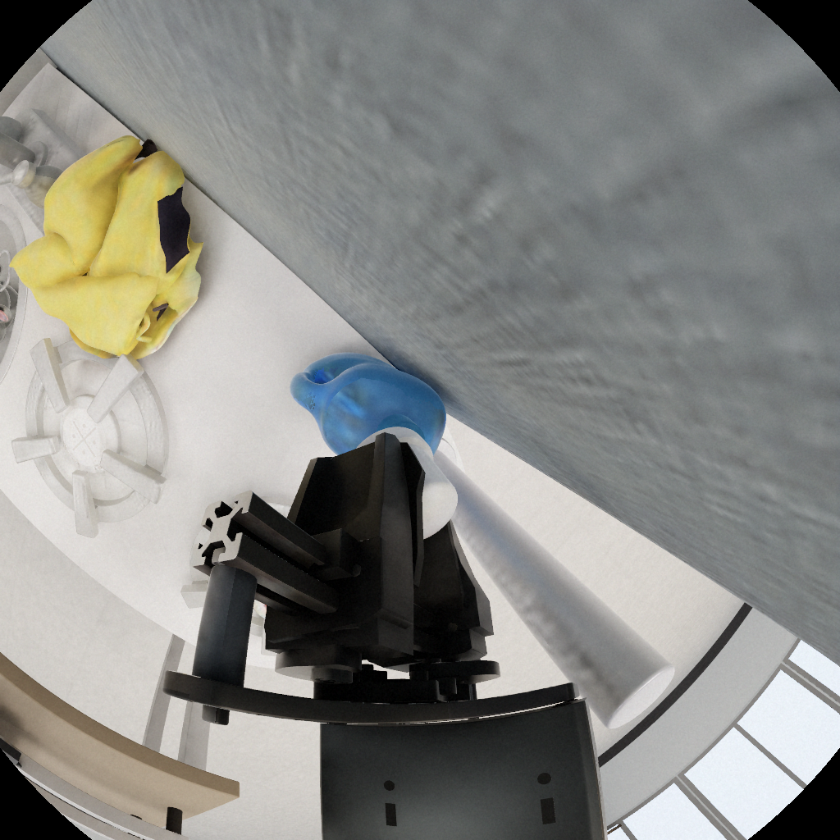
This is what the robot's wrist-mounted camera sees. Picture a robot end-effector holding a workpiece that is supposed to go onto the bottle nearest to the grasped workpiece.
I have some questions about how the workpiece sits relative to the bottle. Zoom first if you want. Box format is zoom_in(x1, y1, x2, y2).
zoom_in(330, 370, 480, 520)
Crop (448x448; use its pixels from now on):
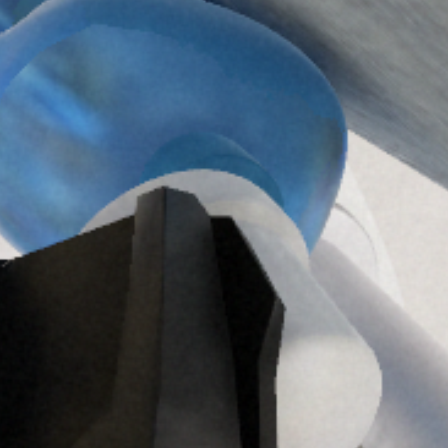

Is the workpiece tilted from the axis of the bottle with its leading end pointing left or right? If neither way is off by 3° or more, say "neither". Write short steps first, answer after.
Leading end at (170, 280)
20 mm back along its center line: (267, 407)
If it were straight, that would be at (218, 362)
The difference has a component of 52.0 px right
At about 11.59 px/mm, that's 52.0 / 11.59 = 4.5 mm
Its back end leans asin(4.5 / 20) = 13° that way, so its leading end points left
Final answer: left

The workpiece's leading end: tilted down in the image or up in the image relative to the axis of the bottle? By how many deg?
up, 16°
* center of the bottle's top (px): (221, 220)
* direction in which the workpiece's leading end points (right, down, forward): [-0.48, -0.46, 0.75]
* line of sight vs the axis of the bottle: 22°
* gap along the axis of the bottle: 17.1 mm
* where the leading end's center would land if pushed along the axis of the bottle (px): (141, 228)
